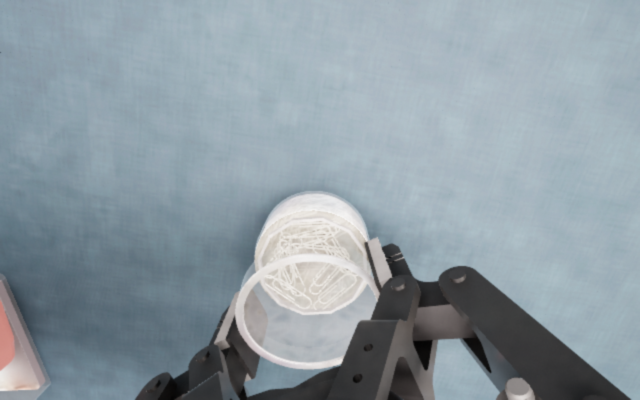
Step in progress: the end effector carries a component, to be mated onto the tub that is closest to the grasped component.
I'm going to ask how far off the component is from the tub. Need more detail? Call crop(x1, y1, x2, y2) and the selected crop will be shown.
crop(200, 180, 420, 400)
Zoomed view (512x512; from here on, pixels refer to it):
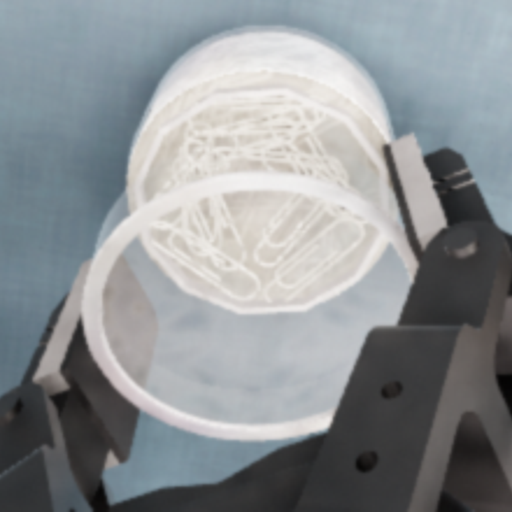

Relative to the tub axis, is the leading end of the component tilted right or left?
left

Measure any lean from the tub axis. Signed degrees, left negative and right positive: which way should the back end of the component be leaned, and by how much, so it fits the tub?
-4°

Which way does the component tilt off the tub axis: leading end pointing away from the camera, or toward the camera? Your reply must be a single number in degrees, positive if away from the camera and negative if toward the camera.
-6

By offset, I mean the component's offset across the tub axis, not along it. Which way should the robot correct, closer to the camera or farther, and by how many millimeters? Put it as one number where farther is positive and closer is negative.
-3 mm

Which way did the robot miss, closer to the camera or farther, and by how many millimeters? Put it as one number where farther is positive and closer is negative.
+3 mm
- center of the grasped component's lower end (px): (257, 273)
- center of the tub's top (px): (262, 207)
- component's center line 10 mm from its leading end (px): (258, 312)
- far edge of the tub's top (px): (253, 315)
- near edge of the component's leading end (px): (271, 135)
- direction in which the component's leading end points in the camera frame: [-0.04, -0.42, 0.91]
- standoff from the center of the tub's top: 18 mm
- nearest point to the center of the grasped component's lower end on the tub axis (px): (257, 258)
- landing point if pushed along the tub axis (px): (262, 221)
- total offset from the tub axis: 3 mm
